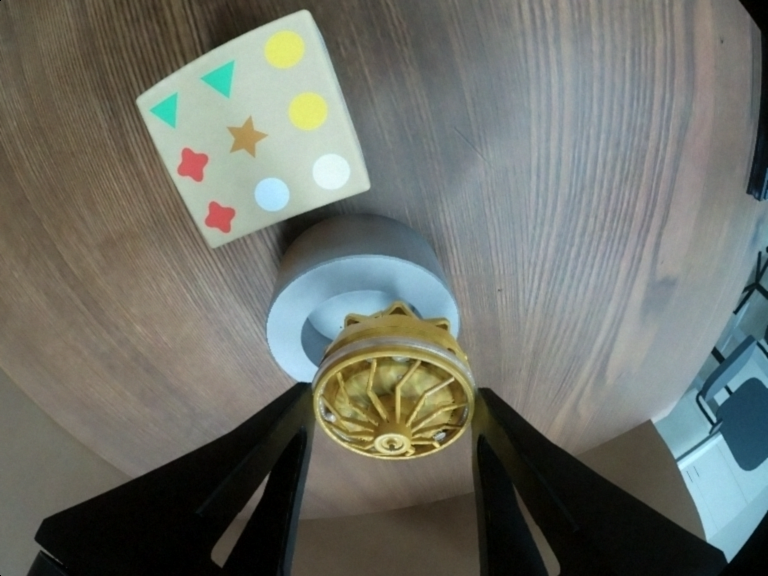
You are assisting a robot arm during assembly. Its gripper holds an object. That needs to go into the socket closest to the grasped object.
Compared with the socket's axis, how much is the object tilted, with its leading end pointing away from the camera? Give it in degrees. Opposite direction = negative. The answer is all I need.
+10.9
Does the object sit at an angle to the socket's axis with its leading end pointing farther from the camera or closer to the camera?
Farther
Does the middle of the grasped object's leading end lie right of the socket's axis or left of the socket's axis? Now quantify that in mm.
Right, 10.6 mm
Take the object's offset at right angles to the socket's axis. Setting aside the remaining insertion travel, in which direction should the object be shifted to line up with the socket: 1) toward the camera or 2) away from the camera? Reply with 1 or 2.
2
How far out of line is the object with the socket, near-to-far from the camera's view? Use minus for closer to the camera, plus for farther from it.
-7.6 mm
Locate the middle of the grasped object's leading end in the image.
(395, 362)
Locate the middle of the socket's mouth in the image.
(363, 341)
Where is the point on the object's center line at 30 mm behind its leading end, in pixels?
(392, 428)
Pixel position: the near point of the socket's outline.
(355, 291)
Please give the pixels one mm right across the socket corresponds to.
2.4
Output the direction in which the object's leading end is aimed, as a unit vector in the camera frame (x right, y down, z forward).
[0.05, -0.44, 0.89]
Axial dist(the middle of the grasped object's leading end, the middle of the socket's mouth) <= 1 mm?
No
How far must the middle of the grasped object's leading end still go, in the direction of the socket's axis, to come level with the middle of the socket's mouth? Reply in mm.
19.9 mm
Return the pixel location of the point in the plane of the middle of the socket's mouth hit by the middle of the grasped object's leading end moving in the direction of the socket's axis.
(388, 324)
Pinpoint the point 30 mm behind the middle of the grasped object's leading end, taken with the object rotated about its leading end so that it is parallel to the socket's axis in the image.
(408, 437)
